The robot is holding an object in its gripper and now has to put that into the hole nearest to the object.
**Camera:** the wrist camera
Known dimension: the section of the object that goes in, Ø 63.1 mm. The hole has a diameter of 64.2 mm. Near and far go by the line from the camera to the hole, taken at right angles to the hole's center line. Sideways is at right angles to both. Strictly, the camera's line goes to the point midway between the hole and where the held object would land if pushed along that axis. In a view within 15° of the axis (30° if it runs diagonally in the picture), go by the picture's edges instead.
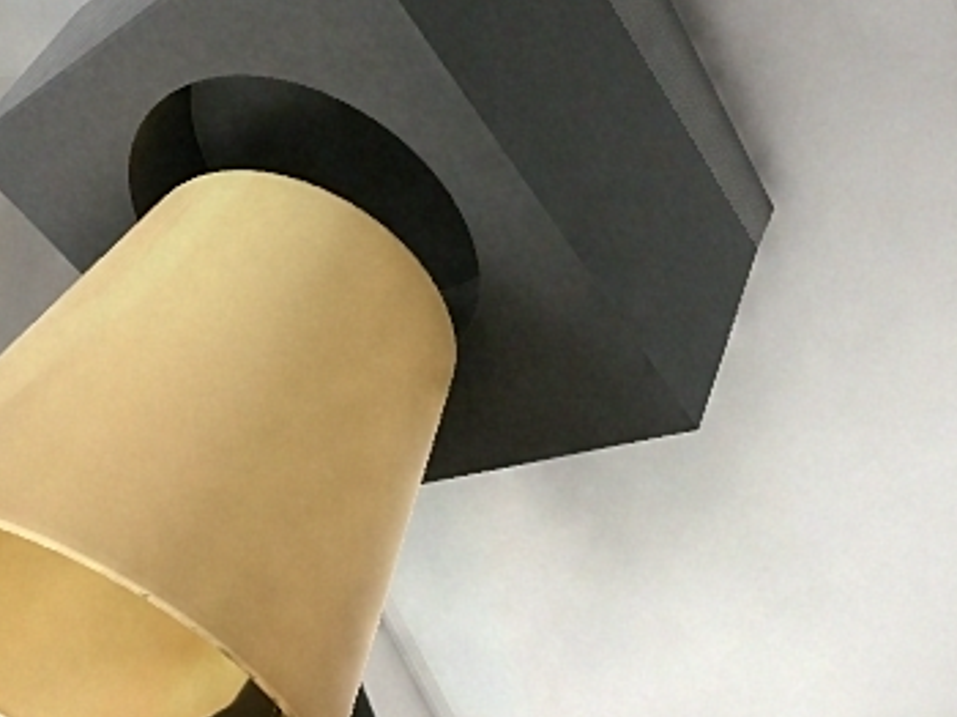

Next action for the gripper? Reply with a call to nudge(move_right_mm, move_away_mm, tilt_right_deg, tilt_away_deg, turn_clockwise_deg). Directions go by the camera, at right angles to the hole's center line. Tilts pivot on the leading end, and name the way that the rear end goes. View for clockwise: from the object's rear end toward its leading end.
nudge(-5.5, -5.1, 1, 0, 0)
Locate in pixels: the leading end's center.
(300,306)
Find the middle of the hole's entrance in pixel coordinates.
(298,245)
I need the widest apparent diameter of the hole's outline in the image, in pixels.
388 px
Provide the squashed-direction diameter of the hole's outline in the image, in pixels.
257 px
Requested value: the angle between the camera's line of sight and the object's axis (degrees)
51 degrees
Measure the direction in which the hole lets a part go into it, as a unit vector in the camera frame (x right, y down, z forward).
[0.39, -0.78, 0.49]
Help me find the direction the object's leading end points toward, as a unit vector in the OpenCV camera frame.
[0.40, -0.77, 0.49]
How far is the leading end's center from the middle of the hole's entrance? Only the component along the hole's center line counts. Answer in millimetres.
6.9 mm
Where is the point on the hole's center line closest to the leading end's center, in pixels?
(282,272)
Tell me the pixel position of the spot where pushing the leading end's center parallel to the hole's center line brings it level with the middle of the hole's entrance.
(316,279)
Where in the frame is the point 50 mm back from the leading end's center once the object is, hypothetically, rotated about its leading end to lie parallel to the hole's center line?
(167,534)
